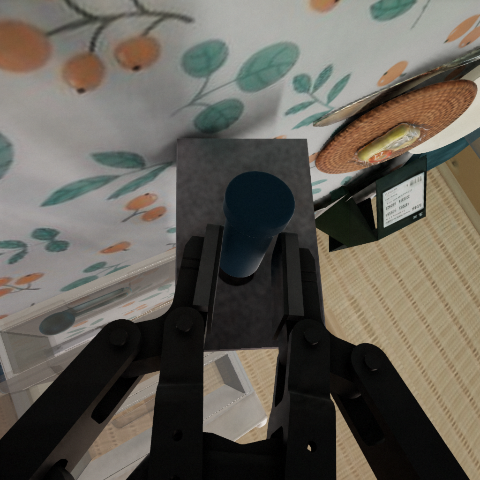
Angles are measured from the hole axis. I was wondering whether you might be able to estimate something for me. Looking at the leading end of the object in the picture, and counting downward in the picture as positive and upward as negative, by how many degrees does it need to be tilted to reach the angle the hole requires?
-16°
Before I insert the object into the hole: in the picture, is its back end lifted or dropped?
Lifted
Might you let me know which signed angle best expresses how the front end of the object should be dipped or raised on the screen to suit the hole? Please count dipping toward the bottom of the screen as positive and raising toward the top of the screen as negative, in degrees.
-16°
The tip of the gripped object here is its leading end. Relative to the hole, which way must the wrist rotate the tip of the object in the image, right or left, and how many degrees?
Right, 7 degrees
